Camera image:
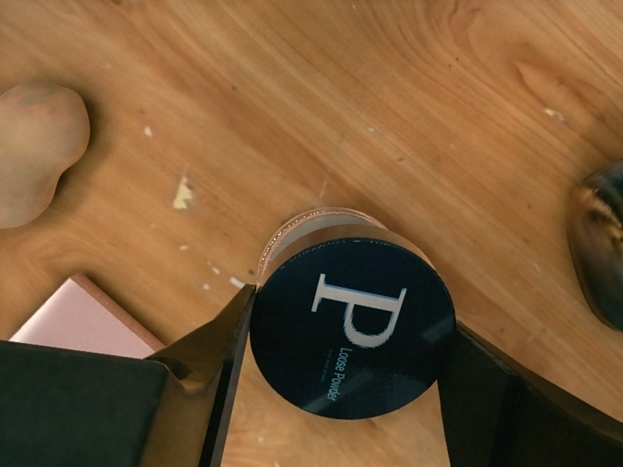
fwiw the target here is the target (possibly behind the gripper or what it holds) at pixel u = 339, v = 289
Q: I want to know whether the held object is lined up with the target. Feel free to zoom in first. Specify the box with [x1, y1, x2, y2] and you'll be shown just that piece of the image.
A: [220, 107, 580, 467]
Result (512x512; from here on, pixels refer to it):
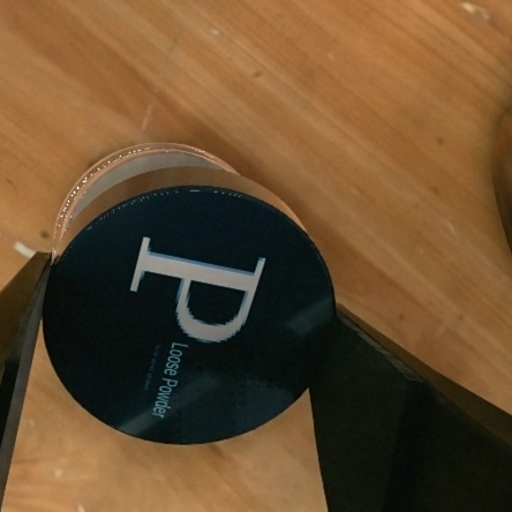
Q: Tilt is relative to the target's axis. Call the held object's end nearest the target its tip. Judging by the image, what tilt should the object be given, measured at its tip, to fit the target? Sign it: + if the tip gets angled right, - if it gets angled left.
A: -5°
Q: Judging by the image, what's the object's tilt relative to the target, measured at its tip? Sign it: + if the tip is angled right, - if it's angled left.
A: 5°
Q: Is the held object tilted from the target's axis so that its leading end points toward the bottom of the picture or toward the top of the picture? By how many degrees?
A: 15° up
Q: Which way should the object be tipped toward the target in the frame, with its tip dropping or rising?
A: dropping
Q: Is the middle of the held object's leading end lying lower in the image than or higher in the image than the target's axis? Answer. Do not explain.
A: lower
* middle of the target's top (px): (169, 260)
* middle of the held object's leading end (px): (183, 294)
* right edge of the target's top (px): (276, 258)
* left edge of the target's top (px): (58, 262)
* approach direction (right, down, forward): [-0.11, -0.06, 0.99]
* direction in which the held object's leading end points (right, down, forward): [-0.01, -0.32, 0.95]
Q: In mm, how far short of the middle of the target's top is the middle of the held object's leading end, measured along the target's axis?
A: Can't tell exactly when looking along the axis: probably 8 to 27 mm. A side view would settle it.
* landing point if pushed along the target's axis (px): (171, 279)
